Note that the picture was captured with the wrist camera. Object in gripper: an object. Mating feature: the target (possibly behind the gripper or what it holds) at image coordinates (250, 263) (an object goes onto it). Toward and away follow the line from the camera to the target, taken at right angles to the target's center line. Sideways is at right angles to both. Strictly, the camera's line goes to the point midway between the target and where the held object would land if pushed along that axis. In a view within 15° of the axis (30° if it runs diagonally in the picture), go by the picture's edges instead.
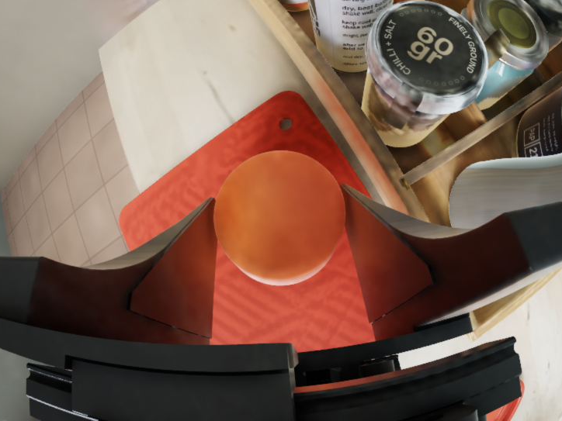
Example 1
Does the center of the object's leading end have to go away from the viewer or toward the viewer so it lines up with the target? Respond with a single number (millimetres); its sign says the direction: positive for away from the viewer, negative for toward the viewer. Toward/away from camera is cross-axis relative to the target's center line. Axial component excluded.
32
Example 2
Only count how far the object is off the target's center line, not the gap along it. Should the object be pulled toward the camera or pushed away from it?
pushed
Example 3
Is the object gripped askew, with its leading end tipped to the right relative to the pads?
Yes
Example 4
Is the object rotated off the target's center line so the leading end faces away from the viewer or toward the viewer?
Away
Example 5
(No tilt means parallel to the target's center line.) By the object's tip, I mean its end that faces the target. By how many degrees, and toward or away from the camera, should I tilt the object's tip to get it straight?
11 degrees, toward the camera.
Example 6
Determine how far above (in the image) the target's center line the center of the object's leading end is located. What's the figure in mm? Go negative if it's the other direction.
16
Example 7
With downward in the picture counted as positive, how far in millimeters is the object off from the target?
-16 mm
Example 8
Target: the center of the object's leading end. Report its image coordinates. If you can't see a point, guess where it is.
(280, 226)
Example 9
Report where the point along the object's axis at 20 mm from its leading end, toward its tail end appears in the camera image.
(277, 219)
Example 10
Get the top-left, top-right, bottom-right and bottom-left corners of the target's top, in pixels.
(113, 214), (294, 82), (435, 308), (221, 407)
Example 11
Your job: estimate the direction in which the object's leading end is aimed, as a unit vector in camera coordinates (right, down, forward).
[0.06, 0.28, 0.96]
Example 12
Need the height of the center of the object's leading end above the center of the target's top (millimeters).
14 mm
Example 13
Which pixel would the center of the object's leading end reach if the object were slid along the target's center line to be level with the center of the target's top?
(284, 225)
